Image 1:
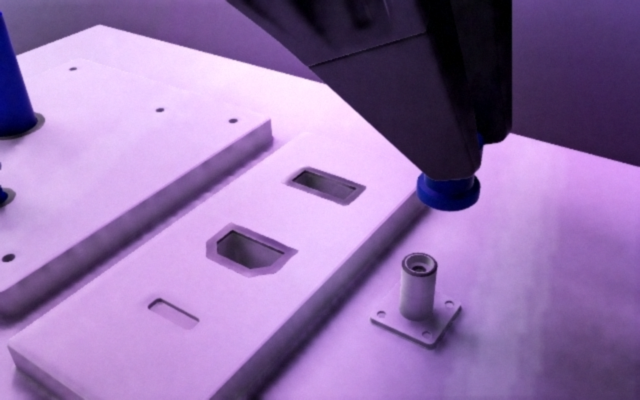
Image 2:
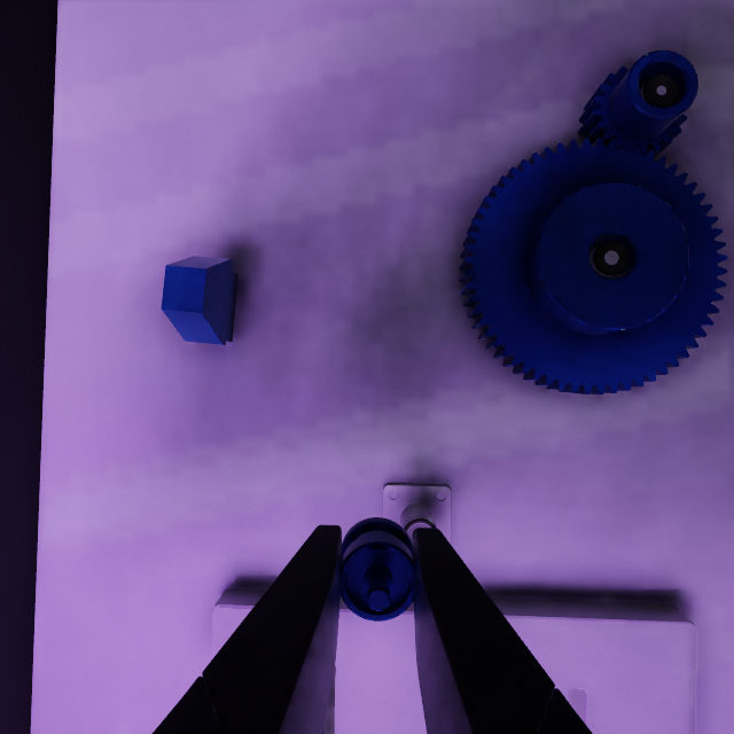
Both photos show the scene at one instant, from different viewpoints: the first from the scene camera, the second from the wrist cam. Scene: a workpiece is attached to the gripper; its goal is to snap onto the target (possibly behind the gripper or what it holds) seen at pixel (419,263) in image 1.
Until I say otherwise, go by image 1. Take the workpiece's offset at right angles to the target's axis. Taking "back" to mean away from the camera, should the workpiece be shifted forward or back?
forward

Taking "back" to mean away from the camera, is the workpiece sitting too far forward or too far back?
too far back

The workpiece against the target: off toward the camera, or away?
away

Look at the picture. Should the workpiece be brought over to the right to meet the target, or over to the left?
left
